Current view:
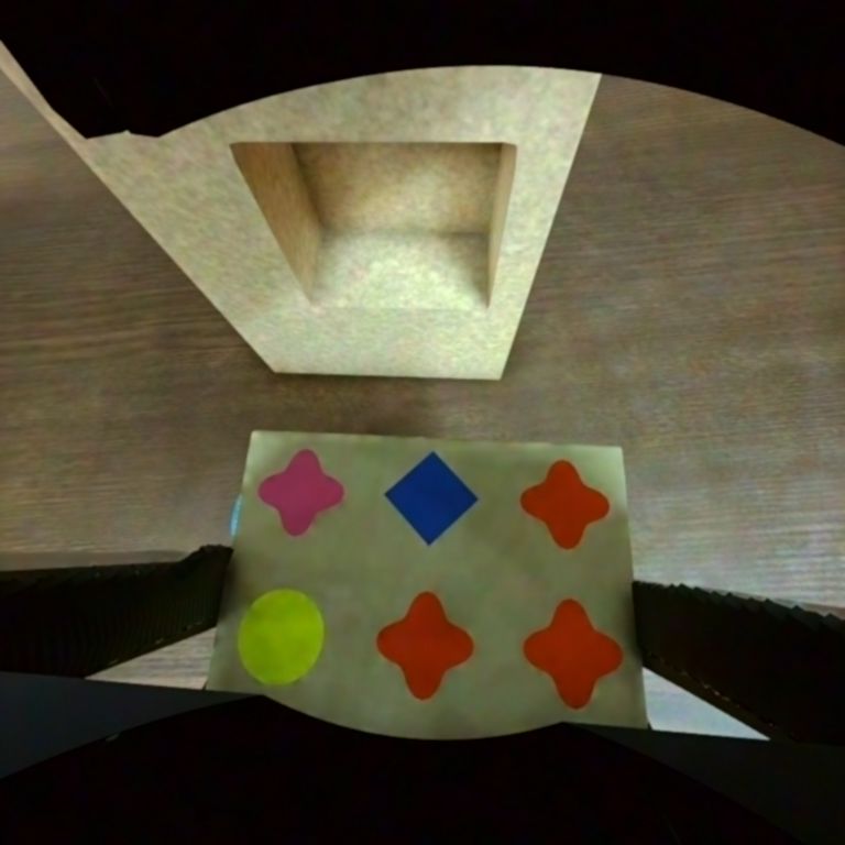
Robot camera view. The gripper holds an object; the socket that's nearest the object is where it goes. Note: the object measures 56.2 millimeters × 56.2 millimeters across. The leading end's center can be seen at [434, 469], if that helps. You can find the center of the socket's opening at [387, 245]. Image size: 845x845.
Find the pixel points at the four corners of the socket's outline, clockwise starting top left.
[224, 141], [521, 141], [488, 310], [310, 306]
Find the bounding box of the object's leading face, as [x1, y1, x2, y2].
[251, 423, 624, 495]
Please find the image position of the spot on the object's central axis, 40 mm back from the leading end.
[423, 686]
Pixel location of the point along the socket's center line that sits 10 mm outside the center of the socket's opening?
[384, 279]
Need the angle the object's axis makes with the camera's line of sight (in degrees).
78 degrees
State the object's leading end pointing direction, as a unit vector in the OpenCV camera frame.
[0.06, -0.95, 0.31]
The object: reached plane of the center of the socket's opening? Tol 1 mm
no
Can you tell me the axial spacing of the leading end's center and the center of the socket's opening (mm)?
56.9 mm
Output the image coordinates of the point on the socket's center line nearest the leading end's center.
[367, 467]
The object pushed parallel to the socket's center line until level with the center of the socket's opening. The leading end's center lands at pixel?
[444, 245]
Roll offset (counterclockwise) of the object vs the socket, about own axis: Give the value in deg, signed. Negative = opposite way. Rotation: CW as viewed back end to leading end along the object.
-1
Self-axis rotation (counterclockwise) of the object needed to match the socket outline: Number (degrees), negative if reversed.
1
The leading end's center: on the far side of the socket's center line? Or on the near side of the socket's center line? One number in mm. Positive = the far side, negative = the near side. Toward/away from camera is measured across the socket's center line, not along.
-2.0
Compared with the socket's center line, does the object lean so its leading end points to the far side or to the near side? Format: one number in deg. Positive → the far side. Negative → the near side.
0
